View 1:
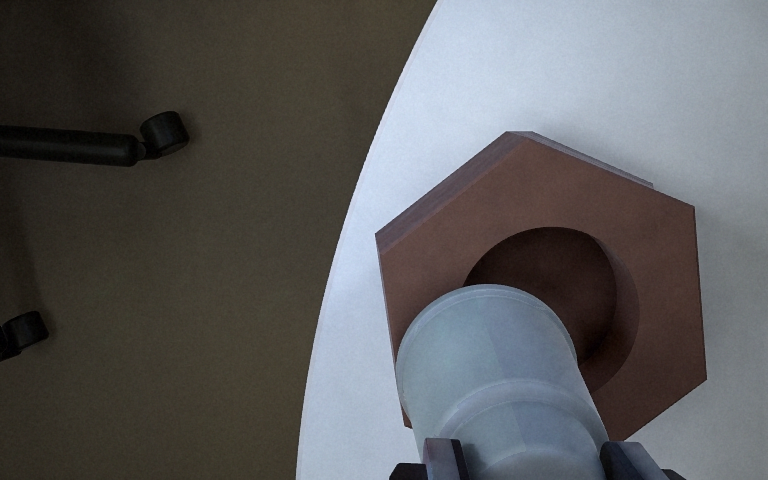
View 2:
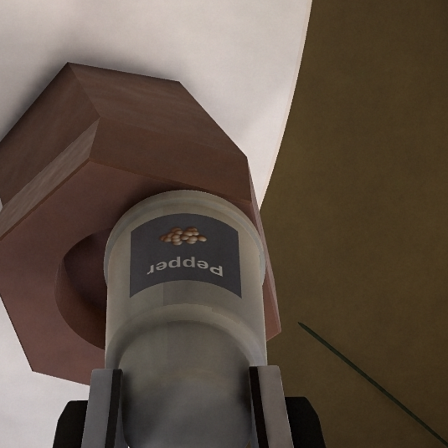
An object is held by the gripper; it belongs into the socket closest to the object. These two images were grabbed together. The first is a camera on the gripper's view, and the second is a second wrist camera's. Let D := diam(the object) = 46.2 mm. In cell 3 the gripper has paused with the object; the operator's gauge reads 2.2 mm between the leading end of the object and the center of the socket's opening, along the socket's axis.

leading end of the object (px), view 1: (484, 368)
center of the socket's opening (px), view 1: (547, 318)
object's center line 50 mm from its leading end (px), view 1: (517, 463)
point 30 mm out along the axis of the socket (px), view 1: (580, 354)
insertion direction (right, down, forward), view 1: [-0.05, -0.18, 0.98]
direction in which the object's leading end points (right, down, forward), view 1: [-0.02, -0.24, 0.97]
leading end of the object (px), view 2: (183, 260)
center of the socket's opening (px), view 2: (133, 294)
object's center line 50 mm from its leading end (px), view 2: (185, 367)
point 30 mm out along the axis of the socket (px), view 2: (124, 359)
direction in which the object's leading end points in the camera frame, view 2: [0.05, -0.44, 0.90]
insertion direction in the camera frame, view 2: [0.08, -0.50, 0.86]
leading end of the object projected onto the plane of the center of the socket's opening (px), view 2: (184, 256)
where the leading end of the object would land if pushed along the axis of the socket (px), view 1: (483, 365)
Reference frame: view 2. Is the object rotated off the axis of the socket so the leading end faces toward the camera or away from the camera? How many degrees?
away, 3.9°
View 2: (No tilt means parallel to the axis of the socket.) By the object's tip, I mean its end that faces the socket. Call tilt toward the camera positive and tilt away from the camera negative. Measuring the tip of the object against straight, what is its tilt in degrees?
-3.9°
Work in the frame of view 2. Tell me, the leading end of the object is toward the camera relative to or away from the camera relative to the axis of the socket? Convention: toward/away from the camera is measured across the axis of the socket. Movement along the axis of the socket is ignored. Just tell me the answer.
toward
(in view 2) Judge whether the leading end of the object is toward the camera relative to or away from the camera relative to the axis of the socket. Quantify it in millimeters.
toward, 15.3 mm
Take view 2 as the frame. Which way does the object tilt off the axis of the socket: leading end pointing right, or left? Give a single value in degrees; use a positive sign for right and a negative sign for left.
-1.3
